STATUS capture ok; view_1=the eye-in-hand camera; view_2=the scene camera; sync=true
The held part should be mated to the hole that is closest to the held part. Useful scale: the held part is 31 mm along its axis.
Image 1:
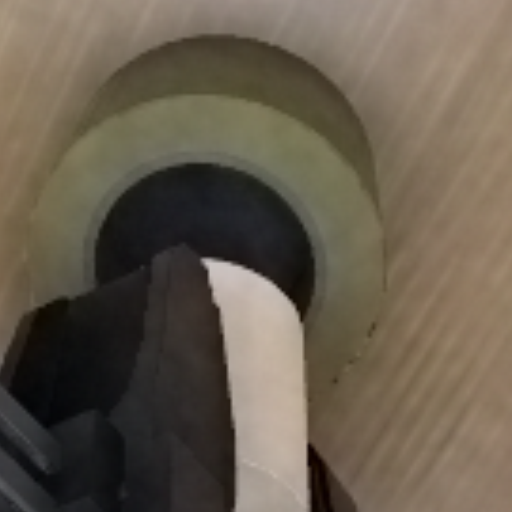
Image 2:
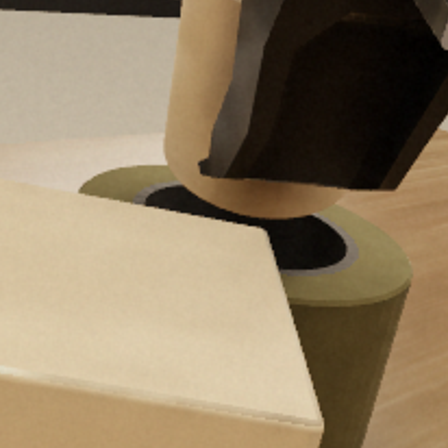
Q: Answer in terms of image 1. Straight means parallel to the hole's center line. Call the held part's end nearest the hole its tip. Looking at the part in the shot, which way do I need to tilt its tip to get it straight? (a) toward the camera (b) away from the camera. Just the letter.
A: b
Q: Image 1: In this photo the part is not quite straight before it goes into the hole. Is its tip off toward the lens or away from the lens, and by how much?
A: Toward the lens, 19°
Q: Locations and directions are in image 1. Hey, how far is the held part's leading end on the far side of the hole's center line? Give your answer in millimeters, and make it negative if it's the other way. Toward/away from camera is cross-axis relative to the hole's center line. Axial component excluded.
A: 4.0
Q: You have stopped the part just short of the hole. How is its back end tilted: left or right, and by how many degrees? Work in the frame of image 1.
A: Right, 5°
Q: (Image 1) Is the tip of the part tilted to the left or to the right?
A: The tip is tilted to the left.
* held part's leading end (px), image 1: [199, 334]
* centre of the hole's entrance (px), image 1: [204, 270]
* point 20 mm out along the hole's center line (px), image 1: [192, 334]
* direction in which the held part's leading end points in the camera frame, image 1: [0.03, -0.64, 0.77]
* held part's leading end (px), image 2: [258, 156]
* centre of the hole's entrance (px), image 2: [245, 223]
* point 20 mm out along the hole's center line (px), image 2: [276, 99]
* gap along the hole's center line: 12.0 mm
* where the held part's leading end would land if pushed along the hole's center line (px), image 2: [240, 231]
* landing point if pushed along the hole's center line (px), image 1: [206, 296]
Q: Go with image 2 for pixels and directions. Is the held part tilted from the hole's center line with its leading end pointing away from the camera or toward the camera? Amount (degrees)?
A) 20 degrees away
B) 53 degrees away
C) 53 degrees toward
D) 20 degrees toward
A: A
